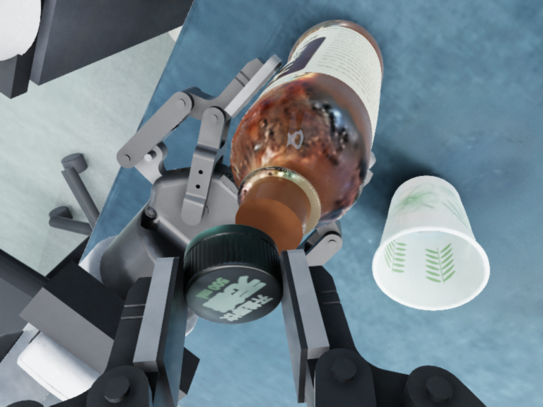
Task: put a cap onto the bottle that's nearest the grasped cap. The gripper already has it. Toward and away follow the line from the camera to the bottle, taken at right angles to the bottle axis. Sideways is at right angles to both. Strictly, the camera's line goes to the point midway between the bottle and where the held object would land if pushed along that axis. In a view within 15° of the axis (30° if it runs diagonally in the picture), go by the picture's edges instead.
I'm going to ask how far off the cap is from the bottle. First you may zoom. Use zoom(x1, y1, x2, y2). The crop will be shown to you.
zoom(140, 130, 360, 350)
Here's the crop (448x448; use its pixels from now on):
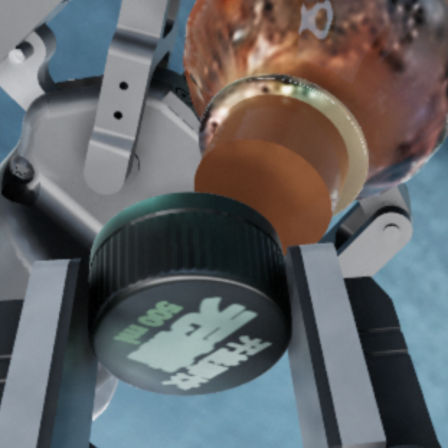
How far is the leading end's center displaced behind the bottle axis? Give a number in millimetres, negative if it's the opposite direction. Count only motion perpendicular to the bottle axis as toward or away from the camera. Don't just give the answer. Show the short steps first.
Leading end at x=187, y=259, bottle at x=261, y=200
Gap along the axis ≈ 16.5 mm
Pushed straight on, it lands at x=221, y=199
Its miss has a component of 18.1 px away from the viewer
Scale that way ≈ 4.28 px/mm
Offset = 18.1 / 4.28 = 4.2 mm
Final answer: 4.2
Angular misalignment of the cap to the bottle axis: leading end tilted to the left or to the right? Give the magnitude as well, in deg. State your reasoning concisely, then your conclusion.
Leading end at x=187, y=259
10 mm back along its center line: x=189, y=309
If it were straight, that would be at x=164, y=301
The difference has a component of 25.4 px to the right
At about 6.58 px/mm, that's 25.4 / 6.58 = 3.9 mm
Its back end leans asin(3.9 / 10) = 23° that way, so its leading end points to the left
Final answer: left, 23°
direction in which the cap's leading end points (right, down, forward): [-0.09, -0.66, 0.75]
